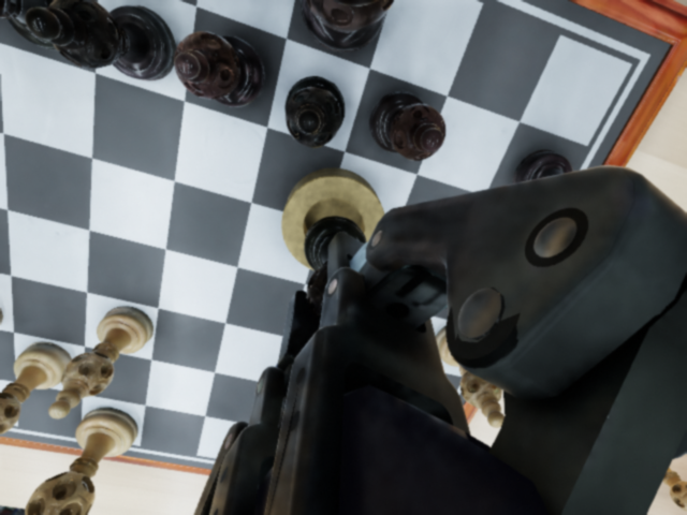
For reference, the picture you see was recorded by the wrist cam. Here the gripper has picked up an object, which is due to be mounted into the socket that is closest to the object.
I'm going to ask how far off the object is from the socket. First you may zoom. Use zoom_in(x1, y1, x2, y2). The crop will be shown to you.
zoom_in(280, 180, 390, 290)
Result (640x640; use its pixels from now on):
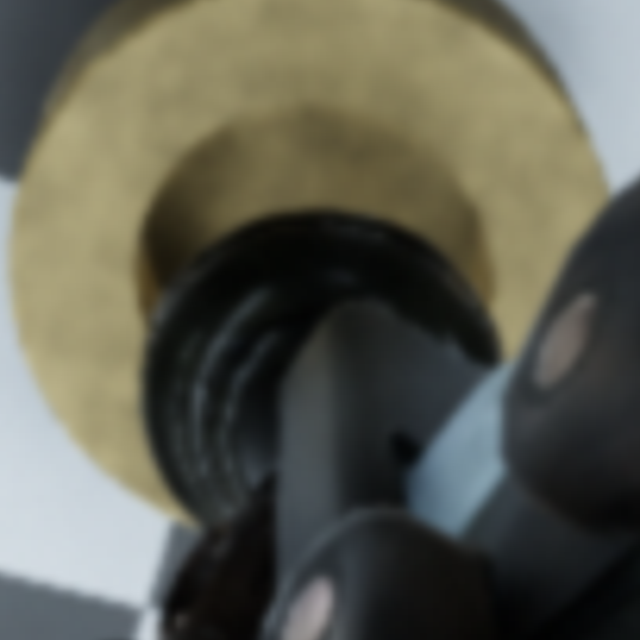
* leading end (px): [325, 375]
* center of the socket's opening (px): [315, 280]
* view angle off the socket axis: 20°
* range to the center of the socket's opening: 18.4 cm
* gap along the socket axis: 15 mm
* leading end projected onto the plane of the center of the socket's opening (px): [320, 308]
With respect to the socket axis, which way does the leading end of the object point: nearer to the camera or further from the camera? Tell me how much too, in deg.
nearer, 1°
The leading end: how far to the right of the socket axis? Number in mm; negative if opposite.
0
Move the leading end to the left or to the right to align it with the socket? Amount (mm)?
0 mm
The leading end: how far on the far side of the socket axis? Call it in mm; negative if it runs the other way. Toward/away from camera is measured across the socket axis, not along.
3
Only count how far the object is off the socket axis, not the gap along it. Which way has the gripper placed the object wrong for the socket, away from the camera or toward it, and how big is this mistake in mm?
Away from the camera, 3 mm.
